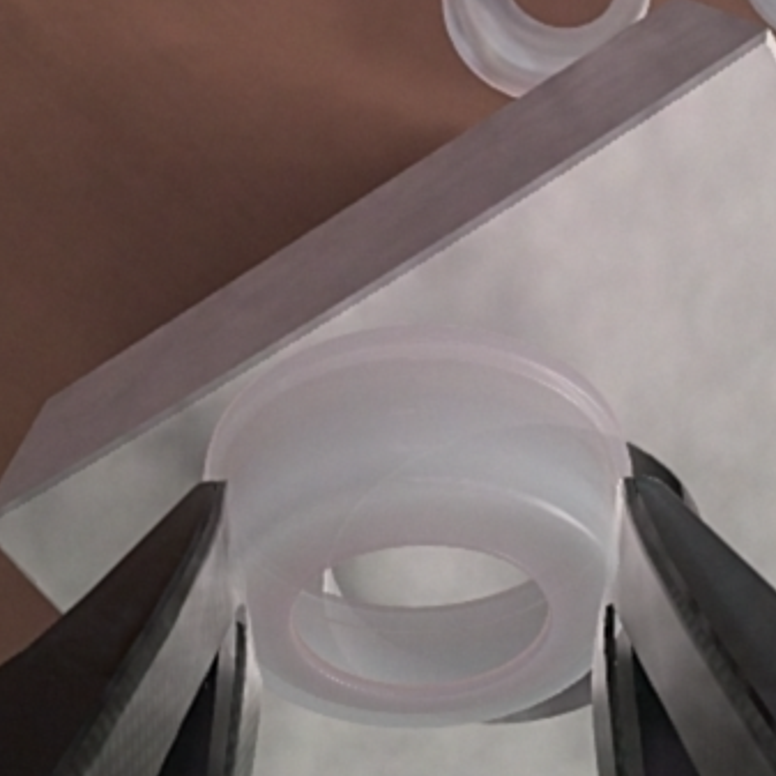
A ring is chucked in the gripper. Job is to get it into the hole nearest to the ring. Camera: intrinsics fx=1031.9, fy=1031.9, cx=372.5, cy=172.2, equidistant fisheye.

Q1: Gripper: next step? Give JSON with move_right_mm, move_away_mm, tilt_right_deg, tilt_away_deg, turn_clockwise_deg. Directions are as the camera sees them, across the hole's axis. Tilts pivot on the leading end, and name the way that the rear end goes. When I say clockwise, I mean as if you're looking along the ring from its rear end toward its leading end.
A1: {"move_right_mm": 9.5, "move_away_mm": 20.7, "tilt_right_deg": 3, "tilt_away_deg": -13, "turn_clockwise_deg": 0}
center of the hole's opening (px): (519, 591)
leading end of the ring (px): (417, 489)
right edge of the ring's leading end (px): (628, 462)
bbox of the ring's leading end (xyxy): [205, 322, 628, 614]
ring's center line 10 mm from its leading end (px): (419, 561)
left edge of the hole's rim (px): (326, 618)
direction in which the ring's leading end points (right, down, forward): [0.01, -0.48, 0.88]
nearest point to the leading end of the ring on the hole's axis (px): (525, 621)
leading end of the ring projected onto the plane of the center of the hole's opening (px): (415, 461)
